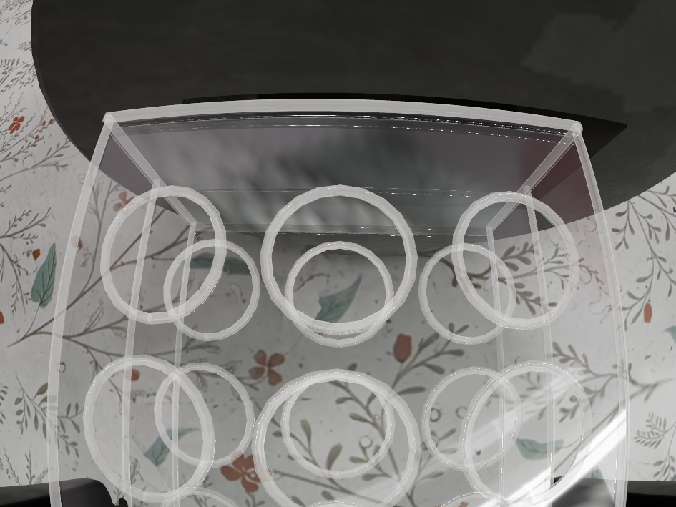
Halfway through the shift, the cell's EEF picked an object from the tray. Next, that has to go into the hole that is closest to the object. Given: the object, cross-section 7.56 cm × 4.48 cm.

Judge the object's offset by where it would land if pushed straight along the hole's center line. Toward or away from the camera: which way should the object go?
Away from the camera
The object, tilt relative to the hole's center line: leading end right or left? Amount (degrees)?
0°
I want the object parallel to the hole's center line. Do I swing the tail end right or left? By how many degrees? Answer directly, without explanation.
0°
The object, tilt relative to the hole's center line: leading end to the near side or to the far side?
Far side
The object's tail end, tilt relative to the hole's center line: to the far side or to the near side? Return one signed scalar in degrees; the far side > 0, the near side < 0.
-5
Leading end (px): (341, 176)
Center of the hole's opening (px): (407, 165)
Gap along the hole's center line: 4.6 mm
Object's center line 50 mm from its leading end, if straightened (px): (339, 455)
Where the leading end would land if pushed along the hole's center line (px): (341, 154)
